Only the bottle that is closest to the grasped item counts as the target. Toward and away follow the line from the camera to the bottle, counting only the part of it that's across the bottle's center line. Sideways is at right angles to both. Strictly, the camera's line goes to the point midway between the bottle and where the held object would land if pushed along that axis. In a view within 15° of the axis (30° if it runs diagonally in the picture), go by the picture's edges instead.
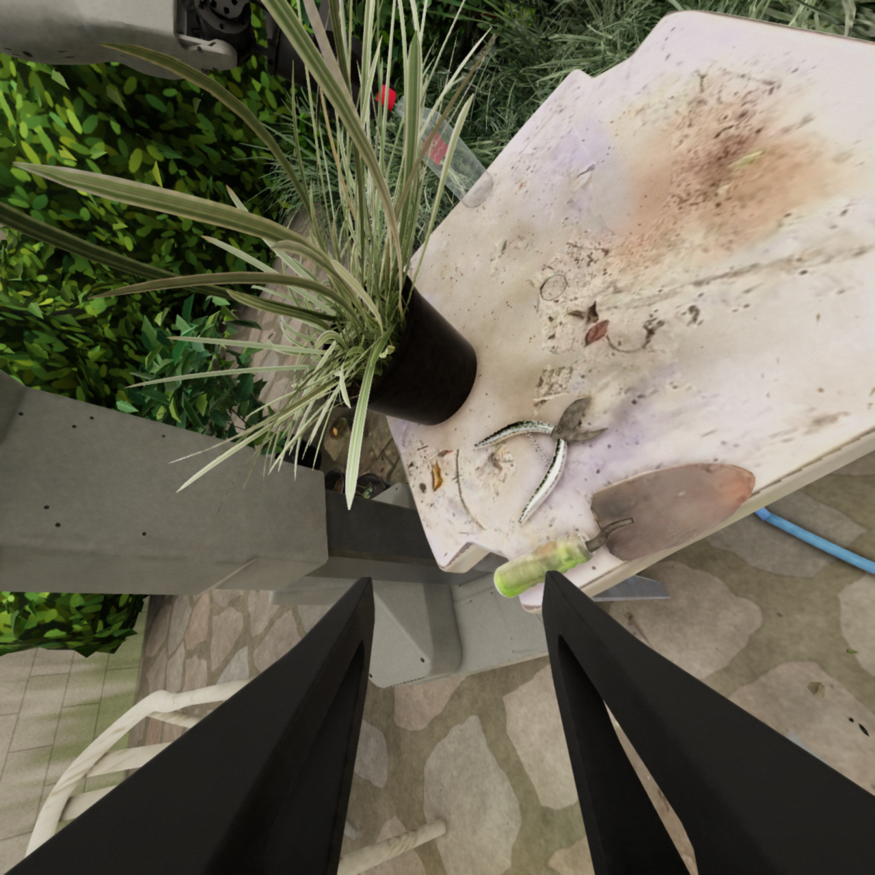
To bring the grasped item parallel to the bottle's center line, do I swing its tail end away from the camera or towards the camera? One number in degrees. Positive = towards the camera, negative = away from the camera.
0

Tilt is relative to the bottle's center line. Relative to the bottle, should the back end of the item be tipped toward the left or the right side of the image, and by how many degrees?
Toward the right side, 13 degrees
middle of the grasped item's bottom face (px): [390, 104]
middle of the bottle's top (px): [400, 102]
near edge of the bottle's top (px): [402, 105]
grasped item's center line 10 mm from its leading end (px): [384, 100]
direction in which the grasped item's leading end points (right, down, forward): [0.80, 0.14, 0.58]
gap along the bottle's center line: 10.0 mm
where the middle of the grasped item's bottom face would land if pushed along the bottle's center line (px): [395, 109]
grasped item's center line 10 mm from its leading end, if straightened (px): [385, 98]
